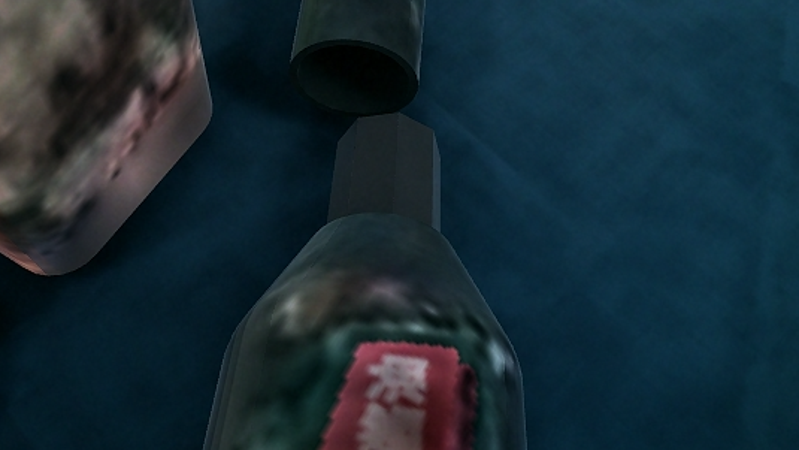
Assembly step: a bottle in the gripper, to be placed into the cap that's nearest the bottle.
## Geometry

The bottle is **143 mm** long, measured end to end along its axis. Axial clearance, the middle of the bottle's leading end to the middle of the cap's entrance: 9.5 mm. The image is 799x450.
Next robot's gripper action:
Tilt the bottle's back end 13° away from the camera, pivoting on its leading end. Move the bottle 9.3 mm left and 10.0 mm towards the camera. Then push it straight in.

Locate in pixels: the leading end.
(389, 149)

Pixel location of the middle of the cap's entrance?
(353, 81)

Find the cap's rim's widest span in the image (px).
113 px

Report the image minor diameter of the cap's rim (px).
66 px

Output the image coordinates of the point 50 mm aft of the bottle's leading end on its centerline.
(372, 359)

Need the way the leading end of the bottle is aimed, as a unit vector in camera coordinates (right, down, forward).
[0.07, -0.75, 0.66]

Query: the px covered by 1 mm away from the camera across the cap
2.8

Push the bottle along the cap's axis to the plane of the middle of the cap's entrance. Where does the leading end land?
(393, 112)

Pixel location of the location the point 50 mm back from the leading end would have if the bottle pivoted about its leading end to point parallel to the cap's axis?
(365, 382)

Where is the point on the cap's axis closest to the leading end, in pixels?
(348, 119)
